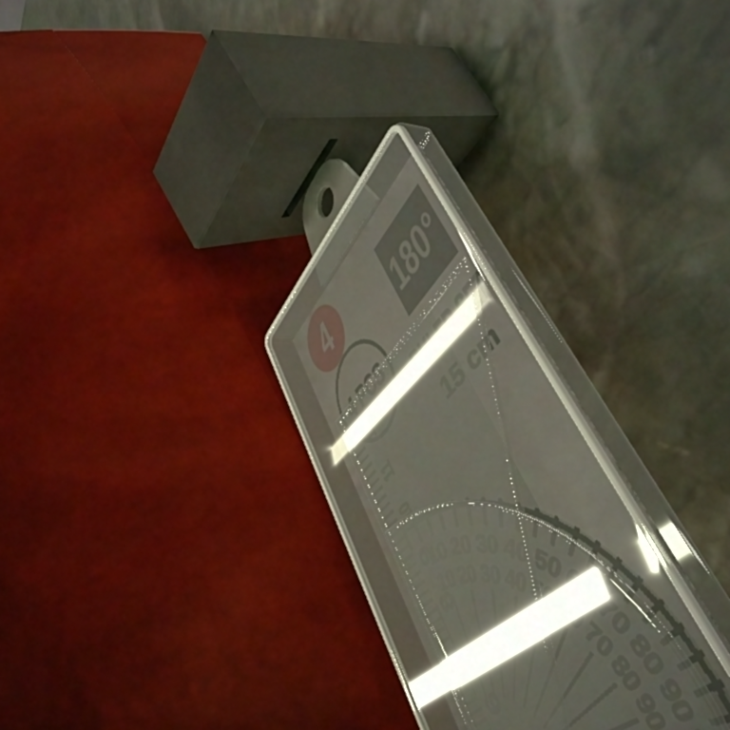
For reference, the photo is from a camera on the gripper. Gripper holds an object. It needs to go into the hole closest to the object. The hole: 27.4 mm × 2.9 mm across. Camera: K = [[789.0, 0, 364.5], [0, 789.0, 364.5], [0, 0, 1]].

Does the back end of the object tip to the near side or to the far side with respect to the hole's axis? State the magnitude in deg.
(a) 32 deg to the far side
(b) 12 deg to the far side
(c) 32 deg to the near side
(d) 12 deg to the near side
d
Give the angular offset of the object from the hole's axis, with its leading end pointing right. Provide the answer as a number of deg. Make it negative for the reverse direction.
4
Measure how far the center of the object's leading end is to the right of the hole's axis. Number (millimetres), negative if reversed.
1.7
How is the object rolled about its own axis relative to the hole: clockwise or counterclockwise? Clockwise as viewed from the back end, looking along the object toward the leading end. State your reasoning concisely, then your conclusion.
Across its leading end, its midline runs from (303, 200) to (328, 155)
Matched to the hole, that would run from (304, 200) to (327, 155)
So it's rolled about 2° clockwise
Answer: clockwise
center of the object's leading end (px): (315, 178)
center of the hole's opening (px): (308, 180)
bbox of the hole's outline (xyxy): [280, 138, 338, 217]
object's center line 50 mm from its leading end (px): (397, 343)
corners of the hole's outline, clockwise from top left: (329, 138), (338, 138), (289, 216), (280, 217)
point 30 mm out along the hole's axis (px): (369, 279)
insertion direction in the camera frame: [-0.49, -0.83, 0.28]
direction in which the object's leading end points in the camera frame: [-0.37, -0.80, 0.47]
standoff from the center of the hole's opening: 1.0 mm
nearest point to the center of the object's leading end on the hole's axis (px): (310, 183)
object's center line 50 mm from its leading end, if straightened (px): (422, 350)
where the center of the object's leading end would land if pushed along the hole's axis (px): (313, 175)
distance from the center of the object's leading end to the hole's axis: 1.8 mm
